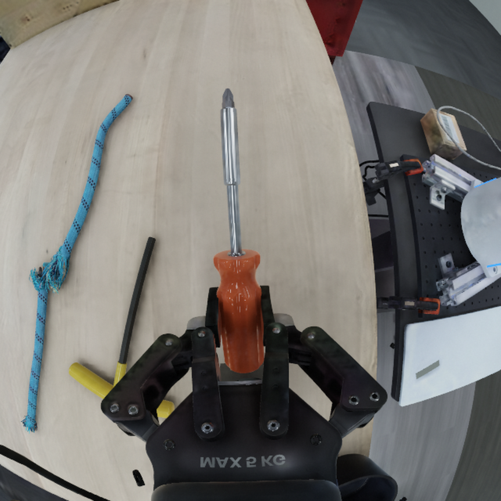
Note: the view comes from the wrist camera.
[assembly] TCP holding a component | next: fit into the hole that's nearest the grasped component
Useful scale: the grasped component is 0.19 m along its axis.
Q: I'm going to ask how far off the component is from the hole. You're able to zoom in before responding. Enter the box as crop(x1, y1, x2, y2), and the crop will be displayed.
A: crop(110, 230, 350, 470)
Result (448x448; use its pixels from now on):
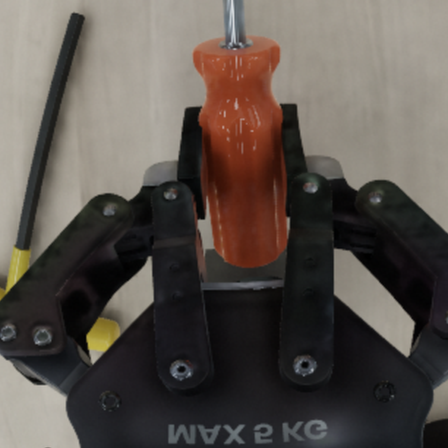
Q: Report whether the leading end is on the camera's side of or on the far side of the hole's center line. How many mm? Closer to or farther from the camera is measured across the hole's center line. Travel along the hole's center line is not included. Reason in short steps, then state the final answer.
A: Leading end at (251, 249), hole at (260, 301)
Gap along the axis ≈ 10.8 mm
Pushed straight in, it lands at (253, 268)
Its miss has a component of 33.1 px away from the camera
Scale that way ≈ 1.65 px/mm
Offset = 33.1 / 1.65 = 20.1 mm
Answer: 20.1 mm to the far side
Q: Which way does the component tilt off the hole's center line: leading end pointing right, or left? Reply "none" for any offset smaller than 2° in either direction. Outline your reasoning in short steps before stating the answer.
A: Leading end at (251, 249)
50 mm back along its center line: (242, 140)
If it were straight, that would be at (240, 140)
The difference has a component of 2.6 px right
At about 2.8 px/mm, that's 2.6 / 2.8 = 0.9 mm
Its tail end leans asin(0.9 / 50) = 1° that way, so its leading end points left
Answer: none
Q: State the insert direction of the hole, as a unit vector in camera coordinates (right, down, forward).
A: [0.07, 0.97, 0.25]
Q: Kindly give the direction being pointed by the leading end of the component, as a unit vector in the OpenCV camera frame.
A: [0.05, 0.97, 0.24]
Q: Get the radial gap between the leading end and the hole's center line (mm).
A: 20.1
